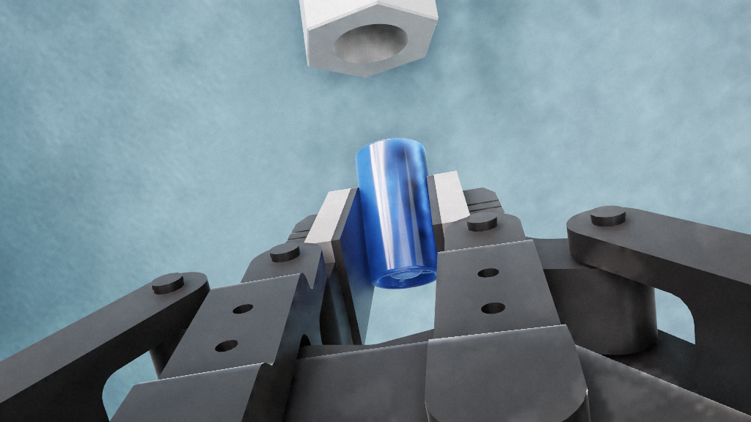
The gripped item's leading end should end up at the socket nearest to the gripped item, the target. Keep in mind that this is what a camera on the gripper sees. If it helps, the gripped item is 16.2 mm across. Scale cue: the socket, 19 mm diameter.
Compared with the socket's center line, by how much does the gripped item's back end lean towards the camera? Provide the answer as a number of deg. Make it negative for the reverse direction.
7

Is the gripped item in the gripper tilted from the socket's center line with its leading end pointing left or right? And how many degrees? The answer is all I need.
right, 1°

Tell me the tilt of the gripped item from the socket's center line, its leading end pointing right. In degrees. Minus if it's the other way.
1

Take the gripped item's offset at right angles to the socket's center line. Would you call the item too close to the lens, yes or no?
Yes

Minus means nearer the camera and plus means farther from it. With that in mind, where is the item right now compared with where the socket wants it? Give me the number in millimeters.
-5.0 mm
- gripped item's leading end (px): [390, 154]
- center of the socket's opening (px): [370, 44]
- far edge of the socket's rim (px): [373, 62]
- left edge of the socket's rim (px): [333, 50]
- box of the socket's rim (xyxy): [333, 23, 408, 63]
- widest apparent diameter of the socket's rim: 76 px
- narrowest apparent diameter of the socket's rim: 38 px
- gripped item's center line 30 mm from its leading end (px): [406, 279]
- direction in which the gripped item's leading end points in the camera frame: [-0.11, -0.92, 0.37]

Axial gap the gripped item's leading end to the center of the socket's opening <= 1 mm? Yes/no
no
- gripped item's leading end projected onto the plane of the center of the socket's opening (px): [370, 34]
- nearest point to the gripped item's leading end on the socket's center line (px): [389, 161]
